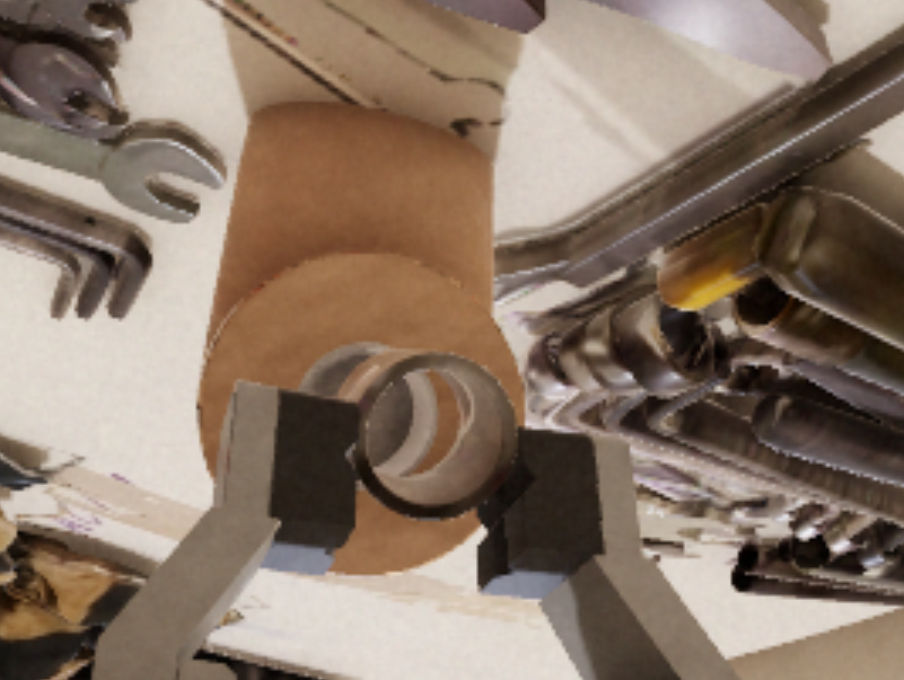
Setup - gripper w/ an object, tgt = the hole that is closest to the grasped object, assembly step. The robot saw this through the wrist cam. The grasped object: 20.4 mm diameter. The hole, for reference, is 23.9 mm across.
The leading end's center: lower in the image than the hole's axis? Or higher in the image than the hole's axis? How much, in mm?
2.0 mm higher
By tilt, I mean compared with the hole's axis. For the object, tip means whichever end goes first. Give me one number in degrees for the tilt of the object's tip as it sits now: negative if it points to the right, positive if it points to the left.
-3°
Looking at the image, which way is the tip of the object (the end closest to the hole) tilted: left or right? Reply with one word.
right
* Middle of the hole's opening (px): (366, 416)
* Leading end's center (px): (403, 419)
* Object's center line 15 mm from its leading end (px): (420, 429)
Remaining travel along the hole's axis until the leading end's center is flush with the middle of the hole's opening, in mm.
Can't tell exactly when looking along the axis: roughly 18 to 38 mm. A side view would settle it.
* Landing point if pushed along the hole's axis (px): (363, 405)
